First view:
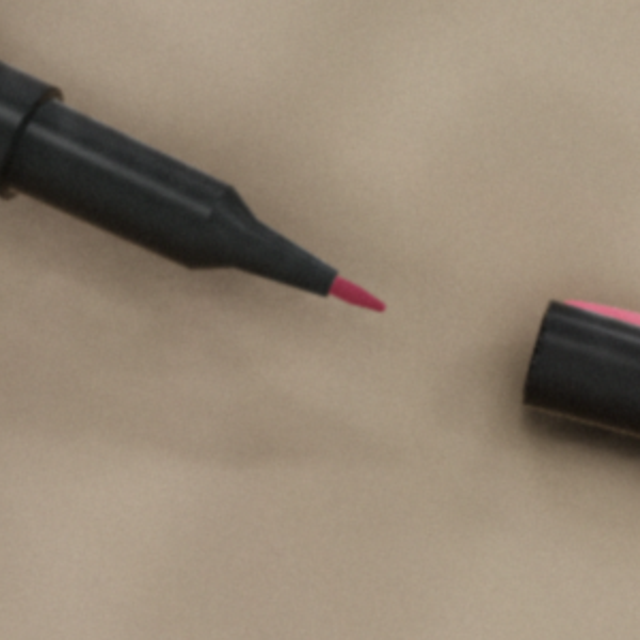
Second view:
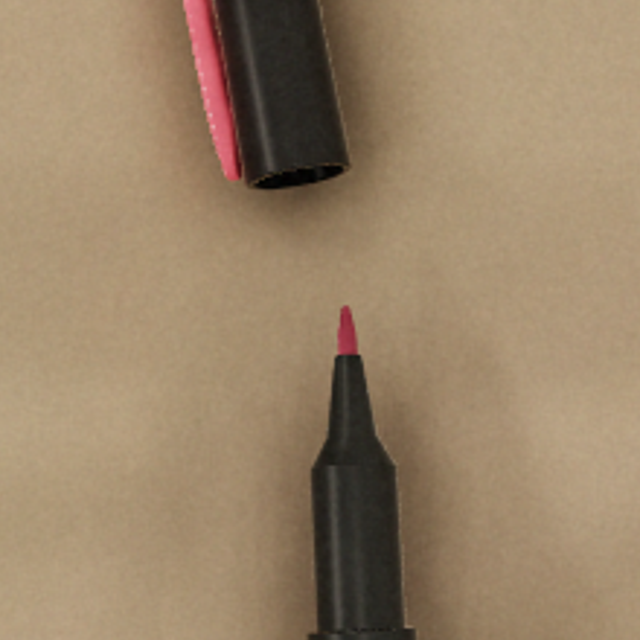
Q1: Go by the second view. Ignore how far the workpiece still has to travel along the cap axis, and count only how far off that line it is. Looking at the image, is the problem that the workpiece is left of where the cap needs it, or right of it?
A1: It's right of it.
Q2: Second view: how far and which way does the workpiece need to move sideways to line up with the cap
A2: 2 mm left
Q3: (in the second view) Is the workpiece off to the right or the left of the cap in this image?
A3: The right
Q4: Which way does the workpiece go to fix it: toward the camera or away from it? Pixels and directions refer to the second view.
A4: Away from the camera, 3 mm.
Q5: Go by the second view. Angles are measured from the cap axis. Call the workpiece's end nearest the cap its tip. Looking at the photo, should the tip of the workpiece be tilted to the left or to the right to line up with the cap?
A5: To the left.
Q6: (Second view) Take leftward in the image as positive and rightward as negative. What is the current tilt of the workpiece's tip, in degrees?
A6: -8°
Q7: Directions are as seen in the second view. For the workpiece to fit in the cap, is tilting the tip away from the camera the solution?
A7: No
